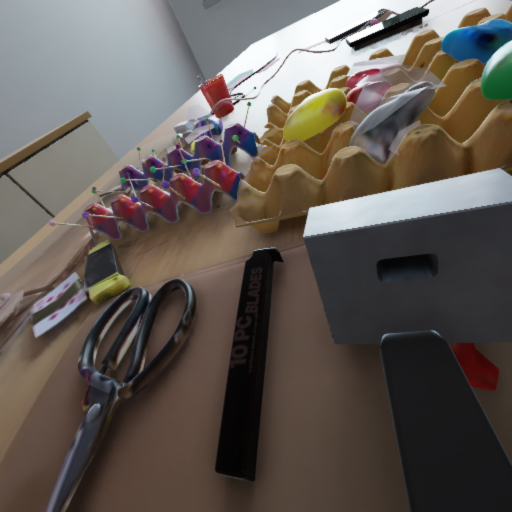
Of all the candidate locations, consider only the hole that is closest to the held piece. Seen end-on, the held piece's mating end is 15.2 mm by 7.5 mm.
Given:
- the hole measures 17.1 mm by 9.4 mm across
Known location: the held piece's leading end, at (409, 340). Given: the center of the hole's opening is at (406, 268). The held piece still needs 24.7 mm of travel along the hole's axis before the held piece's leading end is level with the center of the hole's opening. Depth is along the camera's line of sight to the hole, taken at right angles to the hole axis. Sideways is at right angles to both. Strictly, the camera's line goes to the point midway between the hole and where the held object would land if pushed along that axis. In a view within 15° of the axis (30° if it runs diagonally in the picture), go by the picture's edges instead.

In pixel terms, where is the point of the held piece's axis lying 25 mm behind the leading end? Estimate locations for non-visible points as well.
(444, 444)

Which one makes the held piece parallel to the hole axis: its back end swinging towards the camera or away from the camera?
Away

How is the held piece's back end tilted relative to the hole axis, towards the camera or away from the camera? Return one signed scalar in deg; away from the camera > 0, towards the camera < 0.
-6

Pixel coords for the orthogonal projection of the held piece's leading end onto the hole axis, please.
(425, 329)

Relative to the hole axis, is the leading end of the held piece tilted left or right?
Left

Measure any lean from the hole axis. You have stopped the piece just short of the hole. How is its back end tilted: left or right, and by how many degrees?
Right, 4°

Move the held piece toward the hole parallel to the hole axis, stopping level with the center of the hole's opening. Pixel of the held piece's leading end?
(395, 279)

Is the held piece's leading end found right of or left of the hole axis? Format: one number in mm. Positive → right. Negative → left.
-4.0

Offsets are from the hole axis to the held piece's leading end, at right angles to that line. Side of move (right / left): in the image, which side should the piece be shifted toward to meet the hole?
Right

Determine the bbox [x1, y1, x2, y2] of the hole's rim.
[375, 252, 438, 282]

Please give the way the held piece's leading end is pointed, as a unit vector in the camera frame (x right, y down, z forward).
[0.23, -0.47, 0.85]

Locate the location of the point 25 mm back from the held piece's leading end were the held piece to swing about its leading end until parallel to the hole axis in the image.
(436, 451)

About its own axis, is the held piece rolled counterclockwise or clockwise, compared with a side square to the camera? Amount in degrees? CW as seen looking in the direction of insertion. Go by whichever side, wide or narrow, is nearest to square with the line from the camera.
Clockwise, 7°

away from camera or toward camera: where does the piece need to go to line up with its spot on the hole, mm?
toward camera, 3.6 mm
